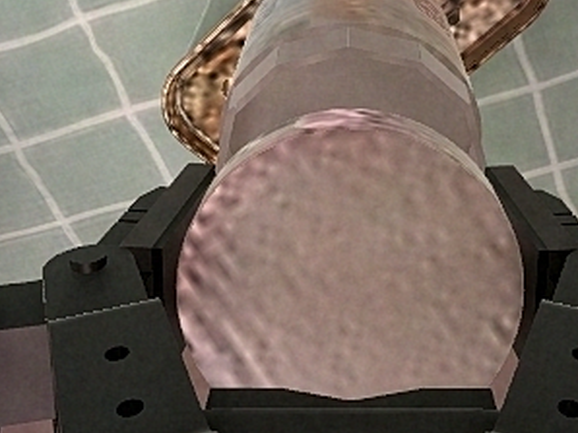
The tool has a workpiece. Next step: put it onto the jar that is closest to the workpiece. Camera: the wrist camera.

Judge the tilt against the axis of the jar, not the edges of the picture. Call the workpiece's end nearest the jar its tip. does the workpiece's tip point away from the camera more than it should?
yes
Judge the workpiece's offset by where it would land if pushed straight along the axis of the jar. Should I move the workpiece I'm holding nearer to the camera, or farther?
I should move it nearer.
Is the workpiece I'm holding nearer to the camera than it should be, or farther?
It's farther than it should be.
